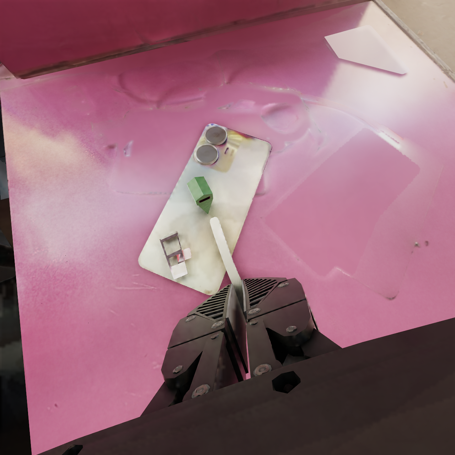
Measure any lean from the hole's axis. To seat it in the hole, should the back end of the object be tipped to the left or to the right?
right

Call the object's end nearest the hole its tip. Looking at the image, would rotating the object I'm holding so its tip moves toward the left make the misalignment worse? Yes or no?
No

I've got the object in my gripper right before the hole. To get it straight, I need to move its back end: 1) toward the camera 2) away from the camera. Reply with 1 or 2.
1

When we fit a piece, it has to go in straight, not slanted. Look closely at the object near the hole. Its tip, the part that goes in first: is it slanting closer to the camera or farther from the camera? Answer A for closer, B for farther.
A

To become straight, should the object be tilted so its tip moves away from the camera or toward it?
It should be tilted so its tip moves away from the camera.
